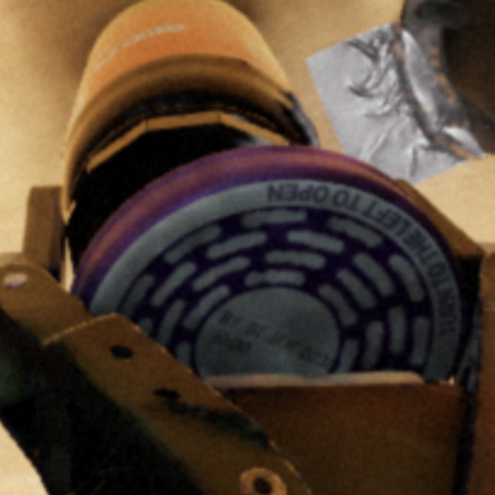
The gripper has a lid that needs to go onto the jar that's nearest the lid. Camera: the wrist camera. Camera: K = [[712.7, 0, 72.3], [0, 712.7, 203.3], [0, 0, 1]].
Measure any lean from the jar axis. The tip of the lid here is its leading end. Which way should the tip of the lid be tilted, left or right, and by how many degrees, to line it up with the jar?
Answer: Right, 7 degrees

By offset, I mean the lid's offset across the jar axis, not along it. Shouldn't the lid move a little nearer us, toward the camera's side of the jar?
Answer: No

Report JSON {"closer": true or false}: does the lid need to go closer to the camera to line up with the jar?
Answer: {"closer": false}

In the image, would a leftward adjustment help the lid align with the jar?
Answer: Yes

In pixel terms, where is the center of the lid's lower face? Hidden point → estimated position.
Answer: (255, 323)

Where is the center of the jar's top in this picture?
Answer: (196, 245)

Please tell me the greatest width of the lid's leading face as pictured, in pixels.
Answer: 390

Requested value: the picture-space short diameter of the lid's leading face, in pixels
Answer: 315

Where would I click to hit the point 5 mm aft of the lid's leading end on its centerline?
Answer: (262, 339)

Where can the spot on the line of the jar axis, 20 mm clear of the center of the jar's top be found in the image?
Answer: (201, 293)

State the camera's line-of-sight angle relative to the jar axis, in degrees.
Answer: 30

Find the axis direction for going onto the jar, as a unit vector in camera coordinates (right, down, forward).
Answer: [0.10, -0.45, 0.89]

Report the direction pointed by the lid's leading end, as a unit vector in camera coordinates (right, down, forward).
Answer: [-0.01, -0.41, 0.91]

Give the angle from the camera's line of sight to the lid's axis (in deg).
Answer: 37

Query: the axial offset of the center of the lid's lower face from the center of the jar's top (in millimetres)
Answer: 38.8

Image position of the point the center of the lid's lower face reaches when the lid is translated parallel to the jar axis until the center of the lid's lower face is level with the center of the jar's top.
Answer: (233, 220)
